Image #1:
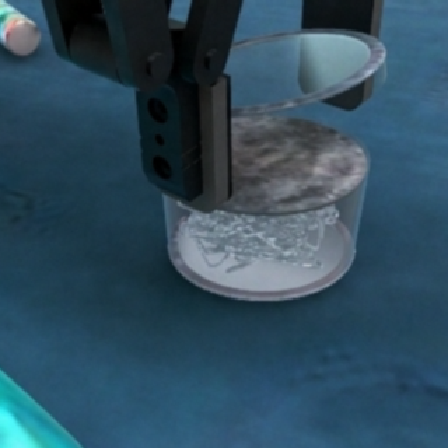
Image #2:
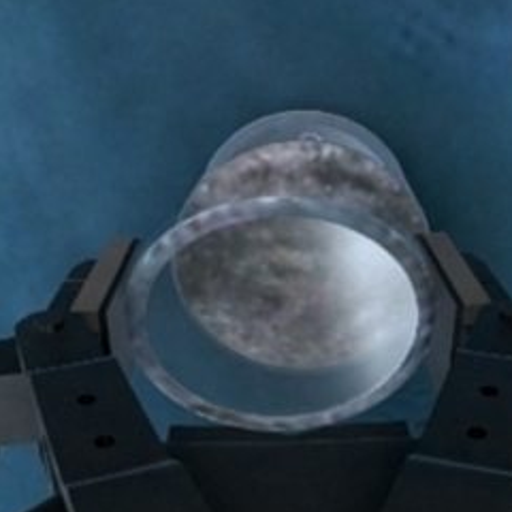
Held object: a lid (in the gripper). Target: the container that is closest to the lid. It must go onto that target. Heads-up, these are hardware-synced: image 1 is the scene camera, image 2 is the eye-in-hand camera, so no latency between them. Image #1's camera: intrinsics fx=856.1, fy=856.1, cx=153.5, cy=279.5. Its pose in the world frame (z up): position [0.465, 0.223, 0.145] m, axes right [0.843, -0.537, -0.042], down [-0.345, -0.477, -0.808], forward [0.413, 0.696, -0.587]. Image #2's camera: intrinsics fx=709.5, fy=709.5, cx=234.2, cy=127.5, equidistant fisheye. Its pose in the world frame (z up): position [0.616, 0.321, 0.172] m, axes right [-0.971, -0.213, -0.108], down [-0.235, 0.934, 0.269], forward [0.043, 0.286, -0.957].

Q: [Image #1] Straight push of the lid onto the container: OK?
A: No. Tilt the lid's rear end 11 degrees to the right and 4 degrees toward the viewer, pivoting on its leading end. Move the lid 0.15 cm to the left and 0.36 cm toward the viewer. Then slide it straight on.
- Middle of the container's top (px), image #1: (263, 159)
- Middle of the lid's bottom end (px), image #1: (271, 89)
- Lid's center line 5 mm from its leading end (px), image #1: (268, 71)
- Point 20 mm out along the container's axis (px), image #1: (265, 92)
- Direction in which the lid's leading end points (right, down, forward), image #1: [0.22, 0.84, 0.50]
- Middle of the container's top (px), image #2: (301, 263)
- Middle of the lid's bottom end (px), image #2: (279, 310)
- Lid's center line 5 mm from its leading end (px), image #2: (280, 327)
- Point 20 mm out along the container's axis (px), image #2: (299, 308)
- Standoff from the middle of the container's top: 1.94 cm
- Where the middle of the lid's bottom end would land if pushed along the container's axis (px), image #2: (284, 267)
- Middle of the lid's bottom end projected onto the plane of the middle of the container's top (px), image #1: (268, 153)
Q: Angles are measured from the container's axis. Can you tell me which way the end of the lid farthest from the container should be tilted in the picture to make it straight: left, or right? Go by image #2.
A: Left
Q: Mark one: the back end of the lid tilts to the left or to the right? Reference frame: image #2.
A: right
